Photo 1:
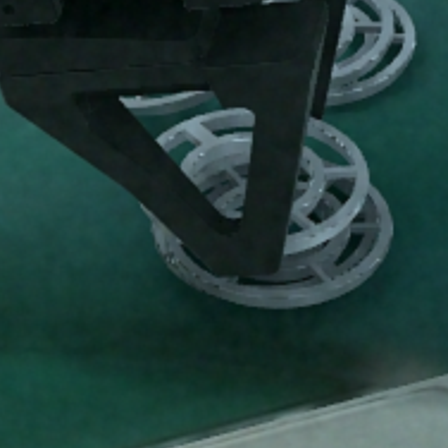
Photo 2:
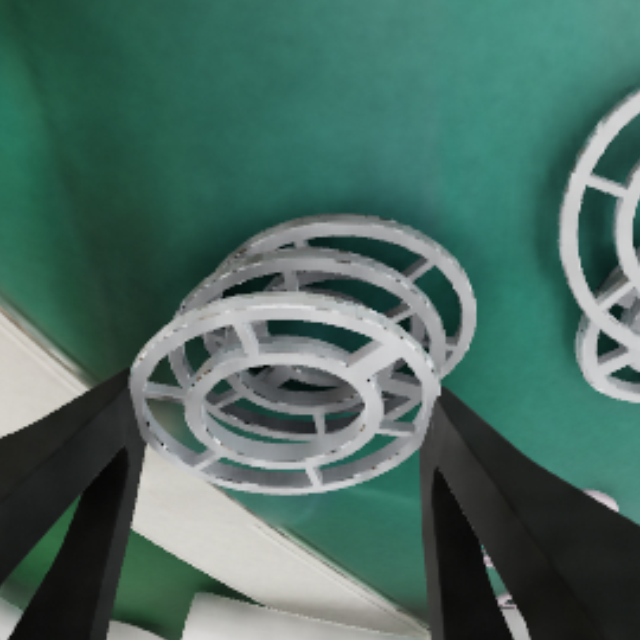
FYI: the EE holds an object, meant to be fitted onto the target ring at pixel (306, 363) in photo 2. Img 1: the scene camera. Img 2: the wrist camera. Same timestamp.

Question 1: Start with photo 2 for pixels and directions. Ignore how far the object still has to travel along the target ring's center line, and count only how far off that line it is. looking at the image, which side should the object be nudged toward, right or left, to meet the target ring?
right
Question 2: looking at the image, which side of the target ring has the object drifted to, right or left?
left
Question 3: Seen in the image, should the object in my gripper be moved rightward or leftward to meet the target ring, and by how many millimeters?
Rightward, 4.0 mm
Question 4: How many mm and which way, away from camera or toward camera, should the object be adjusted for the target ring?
5.2 mm away from the camera.
